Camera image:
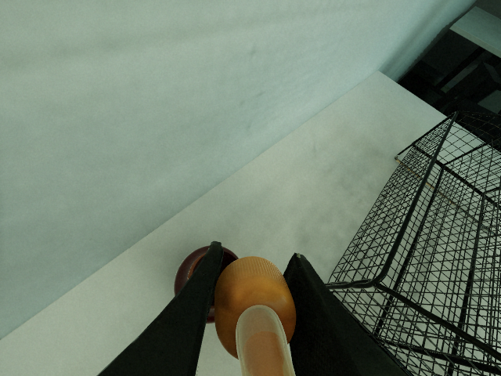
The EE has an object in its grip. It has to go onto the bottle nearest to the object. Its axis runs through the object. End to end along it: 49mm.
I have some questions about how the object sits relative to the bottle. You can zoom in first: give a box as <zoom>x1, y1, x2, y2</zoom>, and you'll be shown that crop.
<zoom>110, 156, 330, 376</zoom>
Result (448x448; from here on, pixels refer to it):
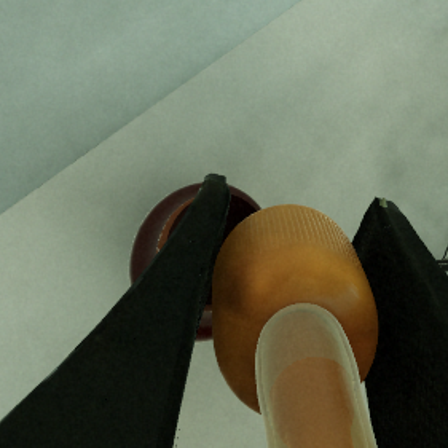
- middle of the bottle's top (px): (218, 245)
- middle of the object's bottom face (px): (286, 276)
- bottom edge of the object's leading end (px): (282, 351)
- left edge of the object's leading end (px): (213, 273)
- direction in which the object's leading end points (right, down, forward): [-0.11, 0.04, 0.99]
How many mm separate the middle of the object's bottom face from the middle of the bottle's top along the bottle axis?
Hard to tell when looking along the axis: probably 0 to 10 mm. A side view would help.
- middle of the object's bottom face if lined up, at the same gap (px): (220, 242)
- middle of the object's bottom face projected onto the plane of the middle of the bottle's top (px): (279, 277)
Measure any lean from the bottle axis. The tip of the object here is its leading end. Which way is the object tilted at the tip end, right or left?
Right
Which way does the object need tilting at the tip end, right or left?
Left
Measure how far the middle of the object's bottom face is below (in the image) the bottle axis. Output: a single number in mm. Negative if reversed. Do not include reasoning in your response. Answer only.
6.7
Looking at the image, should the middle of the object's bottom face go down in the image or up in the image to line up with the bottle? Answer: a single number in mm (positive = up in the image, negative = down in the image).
6.7
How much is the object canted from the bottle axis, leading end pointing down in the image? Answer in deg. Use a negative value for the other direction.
-27
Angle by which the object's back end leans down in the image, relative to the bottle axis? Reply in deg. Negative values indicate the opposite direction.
27
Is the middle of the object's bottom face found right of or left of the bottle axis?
right
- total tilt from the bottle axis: 28°
